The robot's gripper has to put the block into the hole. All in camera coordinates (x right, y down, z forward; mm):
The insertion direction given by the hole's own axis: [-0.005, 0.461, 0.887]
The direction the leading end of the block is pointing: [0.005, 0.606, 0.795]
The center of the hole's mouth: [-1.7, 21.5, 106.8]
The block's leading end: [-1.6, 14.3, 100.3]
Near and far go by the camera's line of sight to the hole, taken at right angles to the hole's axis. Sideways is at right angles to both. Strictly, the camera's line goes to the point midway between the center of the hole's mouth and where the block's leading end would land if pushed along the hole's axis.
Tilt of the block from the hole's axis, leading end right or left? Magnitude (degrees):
0°

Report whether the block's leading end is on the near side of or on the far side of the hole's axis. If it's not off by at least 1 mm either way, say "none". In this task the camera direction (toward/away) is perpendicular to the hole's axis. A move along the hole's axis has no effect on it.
Far side

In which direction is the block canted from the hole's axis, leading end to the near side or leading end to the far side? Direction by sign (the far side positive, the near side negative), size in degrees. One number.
-10
